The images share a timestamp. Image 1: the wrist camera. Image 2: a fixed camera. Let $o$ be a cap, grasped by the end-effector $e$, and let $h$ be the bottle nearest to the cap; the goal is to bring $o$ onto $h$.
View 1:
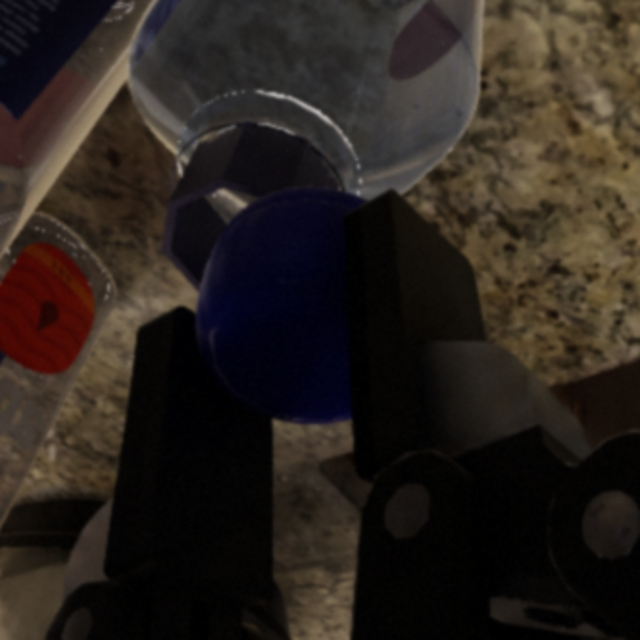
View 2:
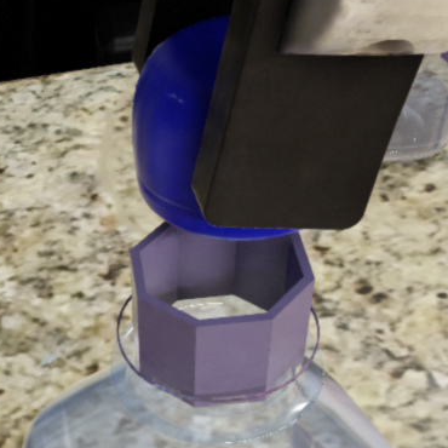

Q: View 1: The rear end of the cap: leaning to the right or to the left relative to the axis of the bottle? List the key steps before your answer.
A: Leading end at (320, 267)
20 mm back along its center line: (301, 360)
If it were straight, that would be at (295, 364)
The difference has a component of 4.0 px to the right
At about 7.45 px/mm, that's 4.0 / 7.45 = 0.5 mm
Its rear end leans asin(0.5 / 20) = 1° that way, so its leading end points to the left
Answer: right
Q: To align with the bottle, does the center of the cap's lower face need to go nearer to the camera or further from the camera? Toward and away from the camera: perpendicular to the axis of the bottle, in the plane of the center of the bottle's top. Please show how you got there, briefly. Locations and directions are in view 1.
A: View 1: leading end at (320, 267), bottle at (241, 248)
View 2: leading end at (243, 181), bottle at (219, 263)
Let g be the gap along the axis, d the offset away from view 1's camera, and s the offset to the right in view 1
s ≈ 12.5 mm
In view 1 it looks -1.3 mm out along the axis: 0.68 g + 0.73 d - 0.05 s = -1.3
In view 2 it looks 12.1 mm out along the axis: 0.75 g - 0.39 d + 0.53 s = 12.1
Solving: g = 4.6 mm, d = -5.2 mm
Answer: further
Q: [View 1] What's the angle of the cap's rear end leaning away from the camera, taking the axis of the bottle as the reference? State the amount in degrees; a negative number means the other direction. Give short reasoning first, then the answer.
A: Leading end at (320, 267)
20 mm back along its center line: (301, 360)
If it were straight, that would be at (295, 364)
The difference has a component of 5.7 px nearer to the camera
At about 5.0 px/mm, that's 5.7 / 5.0 = 1.1 mm
Its rear end leans asin(1.1 / 20) = 3° that way, so its leading end points further from the camera
Answer: -3
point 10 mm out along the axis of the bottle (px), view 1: (225, 291)
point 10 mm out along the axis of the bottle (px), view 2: (221, 208)
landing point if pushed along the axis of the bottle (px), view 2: (242, 206)
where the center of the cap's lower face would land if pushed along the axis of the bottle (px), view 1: (325, 248)
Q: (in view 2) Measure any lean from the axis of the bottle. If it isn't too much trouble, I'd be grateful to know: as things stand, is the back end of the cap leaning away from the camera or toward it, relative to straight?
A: Away
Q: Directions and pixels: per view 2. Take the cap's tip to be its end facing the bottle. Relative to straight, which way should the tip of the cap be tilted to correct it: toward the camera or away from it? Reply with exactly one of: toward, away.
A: away
